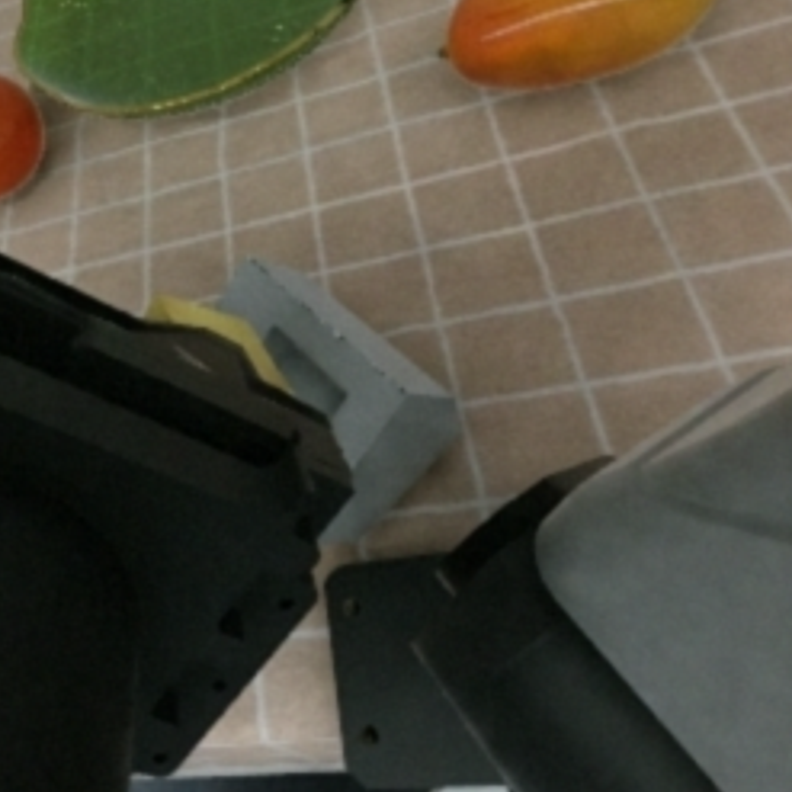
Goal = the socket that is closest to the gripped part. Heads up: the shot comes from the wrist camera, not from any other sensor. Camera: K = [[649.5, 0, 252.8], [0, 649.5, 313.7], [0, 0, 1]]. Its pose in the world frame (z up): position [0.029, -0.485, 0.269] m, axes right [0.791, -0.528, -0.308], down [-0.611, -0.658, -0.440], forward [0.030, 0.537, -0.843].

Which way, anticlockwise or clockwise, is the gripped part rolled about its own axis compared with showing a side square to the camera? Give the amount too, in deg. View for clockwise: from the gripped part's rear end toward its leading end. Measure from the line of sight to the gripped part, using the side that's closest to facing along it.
Clockwise, 31.3 degrees
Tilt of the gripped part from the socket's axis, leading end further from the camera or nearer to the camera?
Nearer
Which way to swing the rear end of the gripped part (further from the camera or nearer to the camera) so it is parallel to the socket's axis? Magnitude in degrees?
Nearer, 11.2 degrees
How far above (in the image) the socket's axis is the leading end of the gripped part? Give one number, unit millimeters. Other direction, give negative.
0.7
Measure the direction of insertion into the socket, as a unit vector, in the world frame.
[0.43, 0.00, -0.90]
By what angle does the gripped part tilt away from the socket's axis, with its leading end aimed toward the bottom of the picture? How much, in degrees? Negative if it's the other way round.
9.7
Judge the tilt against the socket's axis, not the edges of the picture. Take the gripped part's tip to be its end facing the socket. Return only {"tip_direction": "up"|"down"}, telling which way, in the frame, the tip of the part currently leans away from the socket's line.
{"tip_direction": "down"}
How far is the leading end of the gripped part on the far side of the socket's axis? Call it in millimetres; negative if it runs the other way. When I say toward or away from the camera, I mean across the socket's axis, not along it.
-6.3
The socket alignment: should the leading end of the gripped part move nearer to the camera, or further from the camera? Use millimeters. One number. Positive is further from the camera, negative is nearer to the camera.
6.3
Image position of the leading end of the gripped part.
[237, 398]
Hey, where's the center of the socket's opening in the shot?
[279, 402]
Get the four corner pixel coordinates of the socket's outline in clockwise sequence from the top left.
[274, 323], [350, 394], [285, 487], [218, 410]
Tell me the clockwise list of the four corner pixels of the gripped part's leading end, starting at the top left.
[247, 319], [296, 392], [227, 483], [188, 402]
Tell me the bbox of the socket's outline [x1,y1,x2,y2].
[218, 323, 350, 487]
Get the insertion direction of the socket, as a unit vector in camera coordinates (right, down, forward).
[0.62, 0.14, 0.77]
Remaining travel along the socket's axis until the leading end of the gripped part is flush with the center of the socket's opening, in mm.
30.5 mm
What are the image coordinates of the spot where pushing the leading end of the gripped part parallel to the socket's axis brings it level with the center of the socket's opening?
[294, 401]
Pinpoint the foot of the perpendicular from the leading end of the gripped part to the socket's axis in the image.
[221, 399]
